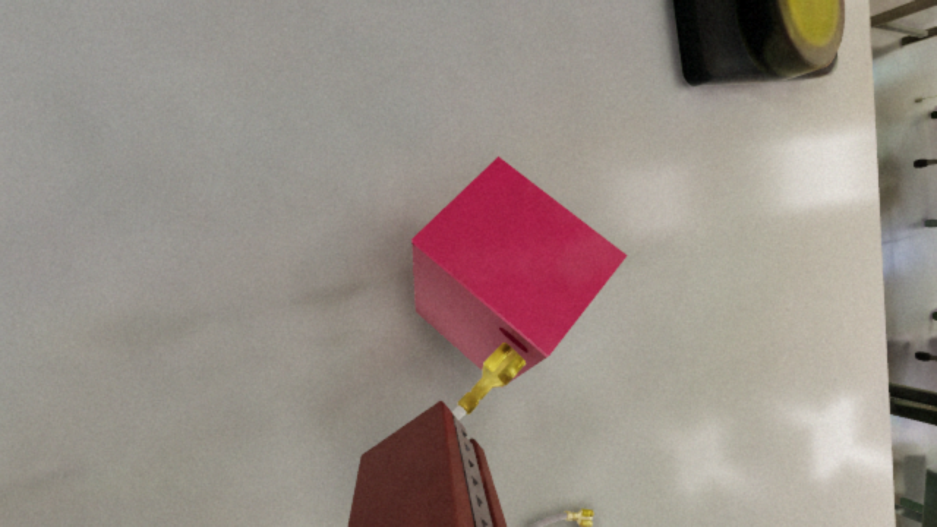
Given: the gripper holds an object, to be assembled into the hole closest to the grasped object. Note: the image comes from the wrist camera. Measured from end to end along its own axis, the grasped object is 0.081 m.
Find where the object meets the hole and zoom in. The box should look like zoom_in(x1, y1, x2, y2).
zoom_in(420, 320, 570, 470)
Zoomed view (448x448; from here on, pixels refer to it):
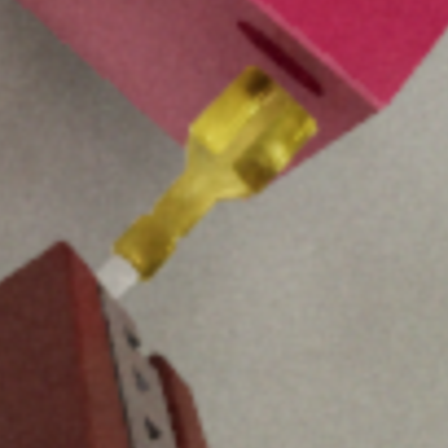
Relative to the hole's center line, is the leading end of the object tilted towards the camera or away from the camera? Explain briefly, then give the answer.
If it were straight, the object would be seen about 74° from end-on
It's seen about 65° from end-on
Its rear end leans 74 - 65 = 9° towards the camera, so its leading end points away from the camera
So: Away
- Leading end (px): (286, 91)
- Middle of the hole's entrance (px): (280, 58)
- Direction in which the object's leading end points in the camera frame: [0.64, -0.60, 0.48]
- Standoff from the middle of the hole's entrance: 1.7 mm
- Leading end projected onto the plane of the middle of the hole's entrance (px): (300, 75)
